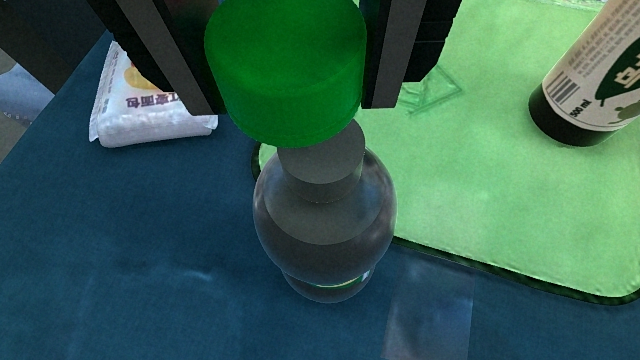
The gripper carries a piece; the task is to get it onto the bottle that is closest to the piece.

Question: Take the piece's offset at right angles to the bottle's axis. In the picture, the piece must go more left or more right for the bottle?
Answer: More right

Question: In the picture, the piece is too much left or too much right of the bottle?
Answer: Too much left

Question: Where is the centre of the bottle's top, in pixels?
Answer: (320, 142)

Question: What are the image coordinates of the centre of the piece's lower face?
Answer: (293, 91)

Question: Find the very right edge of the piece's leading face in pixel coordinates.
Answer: (361, 84)

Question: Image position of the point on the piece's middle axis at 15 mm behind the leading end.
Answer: (285, 37)

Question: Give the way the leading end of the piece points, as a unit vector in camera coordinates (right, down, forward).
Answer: [0.03, 0.43, 0.90]

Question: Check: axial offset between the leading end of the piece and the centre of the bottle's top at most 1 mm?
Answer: No

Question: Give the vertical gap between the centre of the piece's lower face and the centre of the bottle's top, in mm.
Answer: 23 mm

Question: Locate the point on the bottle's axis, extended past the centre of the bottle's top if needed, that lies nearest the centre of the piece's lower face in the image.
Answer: (317, 89)
